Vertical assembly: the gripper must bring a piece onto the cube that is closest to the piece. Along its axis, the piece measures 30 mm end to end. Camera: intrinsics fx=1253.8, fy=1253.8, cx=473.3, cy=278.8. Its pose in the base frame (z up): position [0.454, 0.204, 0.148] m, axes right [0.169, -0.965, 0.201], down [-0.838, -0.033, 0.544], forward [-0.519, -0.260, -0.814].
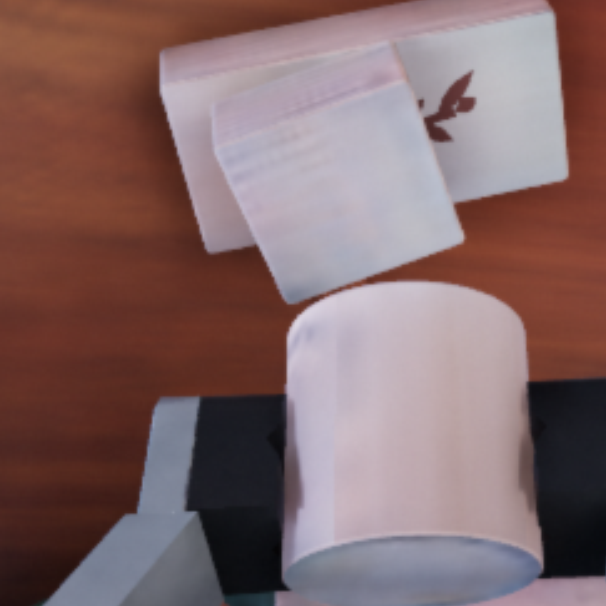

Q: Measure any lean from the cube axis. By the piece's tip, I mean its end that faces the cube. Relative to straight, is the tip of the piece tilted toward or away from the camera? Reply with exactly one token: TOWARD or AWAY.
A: TOWARD

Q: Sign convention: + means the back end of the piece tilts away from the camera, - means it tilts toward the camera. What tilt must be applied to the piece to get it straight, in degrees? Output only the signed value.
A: -25.2
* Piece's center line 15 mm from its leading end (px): (410, 452)

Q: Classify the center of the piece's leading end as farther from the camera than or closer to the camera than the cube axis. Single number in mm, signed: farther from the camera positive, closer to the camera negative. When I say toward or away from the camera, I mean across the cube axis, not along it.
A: -1.0

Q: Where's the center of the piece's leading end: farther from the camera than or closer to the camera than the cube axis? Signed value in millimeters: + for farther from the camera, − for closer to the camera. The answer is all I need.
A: -1.0

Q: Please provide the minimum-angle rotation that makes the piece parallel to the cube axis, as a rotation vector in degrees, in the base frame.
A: [3, 27, 0]

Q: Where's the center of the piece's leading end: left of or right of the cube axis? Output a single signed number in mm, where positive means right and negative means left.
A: +3.4

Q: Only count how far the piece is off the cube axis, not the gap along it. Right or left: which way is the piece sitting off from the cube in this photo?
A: right
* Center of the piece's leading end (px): (406, 338)
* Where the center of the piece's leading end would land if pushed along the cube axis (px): (366, 187)
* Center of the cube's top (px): (345, 198)

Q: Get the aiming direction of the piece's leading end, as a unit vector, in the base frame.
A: [0.46, -0.05, -0.89]
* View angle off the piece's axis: 62.8 deg
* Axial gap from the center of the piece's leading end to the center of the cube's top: 38.2 mm

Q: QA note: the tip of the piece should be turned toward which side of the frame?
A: Left

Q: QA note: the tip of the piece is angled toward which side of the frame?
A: Right
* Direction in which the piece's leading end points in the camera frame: [-0.05, -0.87, 0.50]

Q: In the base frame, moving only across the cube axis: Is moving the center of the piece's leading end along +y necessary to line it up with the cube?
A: Yes
